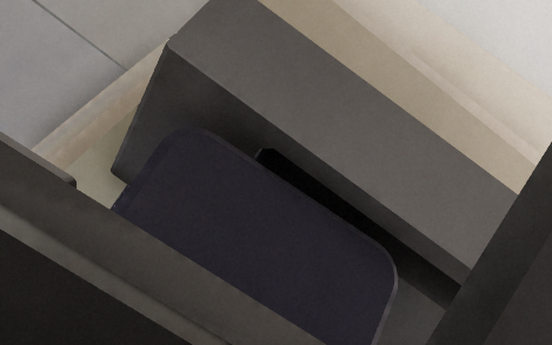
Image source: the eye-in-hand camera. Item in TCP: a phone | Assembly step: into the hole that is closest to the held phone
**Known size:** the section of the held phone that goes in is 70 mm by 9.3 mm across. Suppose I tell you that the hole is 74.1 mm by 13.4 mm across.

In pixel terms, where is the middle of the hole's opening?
(370, 237)
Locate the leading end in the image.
(295, 191)
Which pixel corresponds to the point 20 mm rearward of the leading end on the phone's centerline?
(259, 259)
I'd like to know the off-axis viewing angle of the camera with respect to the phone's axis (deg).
65 deg
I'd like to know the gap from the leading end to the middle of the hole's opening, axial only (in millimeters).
3 mm
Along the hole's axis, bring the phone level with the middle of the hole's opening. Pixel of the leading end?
(299, 184)
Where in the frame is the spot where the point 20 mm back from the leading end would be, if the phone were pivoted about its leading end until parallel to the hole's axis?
(257, 251)
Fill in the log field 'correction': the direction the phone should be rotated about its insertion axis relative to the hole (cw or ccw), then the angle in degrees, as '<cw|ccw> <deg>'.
ccw 4
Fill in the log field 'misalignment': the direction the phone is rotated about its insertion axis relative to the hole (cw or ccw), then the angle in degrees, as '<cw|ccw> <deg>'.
cw 4
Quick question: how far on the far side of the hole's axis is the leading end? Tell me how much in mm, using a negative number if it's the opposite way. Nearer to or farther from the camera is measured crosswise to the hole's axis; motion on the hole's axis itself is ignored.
-6
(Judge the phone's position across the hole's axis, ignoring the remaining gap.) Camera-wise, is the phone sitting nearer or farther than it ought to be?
nearer
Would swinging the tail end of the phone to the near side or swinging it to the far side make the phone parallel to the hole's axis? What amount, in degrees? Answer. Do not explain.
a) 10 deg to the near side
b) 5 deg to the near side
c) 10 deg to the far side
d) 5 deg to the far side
a
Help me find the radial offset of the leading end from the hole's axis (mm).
23 mm
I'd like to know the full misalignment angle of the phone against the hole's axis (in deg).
10 deg
